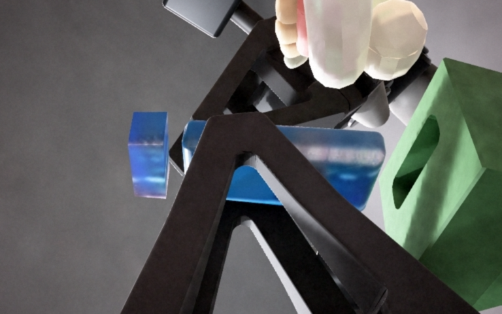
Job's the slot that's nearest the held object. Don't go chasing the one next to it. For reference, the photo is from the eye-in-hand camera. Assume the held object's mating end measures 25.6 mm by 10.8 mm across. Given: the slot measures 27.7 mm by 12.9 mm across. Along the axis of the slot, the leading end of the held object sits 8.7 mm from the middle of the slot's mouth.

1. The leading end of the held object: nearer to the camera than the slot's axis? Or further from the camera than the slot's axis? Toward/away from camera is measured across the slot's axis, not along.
Further

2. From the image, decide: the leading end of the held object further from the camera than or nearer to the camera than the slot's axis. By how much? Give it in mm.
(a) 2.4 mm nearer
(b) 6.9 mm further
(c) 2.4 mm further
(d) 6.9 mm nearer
c

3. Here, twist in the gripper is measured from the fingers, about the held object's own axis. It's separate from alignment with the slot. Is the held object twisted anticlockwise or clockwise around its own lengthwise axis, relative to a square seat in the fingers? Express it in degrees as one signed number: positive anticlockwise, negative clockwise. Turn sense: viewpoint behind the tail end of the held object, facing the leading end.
6

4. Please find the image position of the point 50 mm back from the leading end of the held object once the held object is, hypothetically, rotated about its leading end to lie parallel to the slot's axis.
[194, 127]

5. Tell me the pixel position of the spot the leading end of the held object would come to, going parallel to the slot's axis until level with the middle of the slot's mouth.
[405, 181]

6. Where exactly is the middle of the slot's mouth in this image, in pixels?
[414, 162]

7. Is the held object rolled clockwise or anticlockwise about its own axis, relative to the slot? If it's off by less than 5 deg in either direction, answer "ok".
Clockwise

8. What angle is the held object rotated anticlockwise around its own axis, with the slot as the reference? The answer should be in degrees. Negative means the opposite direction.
-8

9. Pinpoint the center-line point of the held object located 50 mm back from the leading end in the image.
[189, 160]
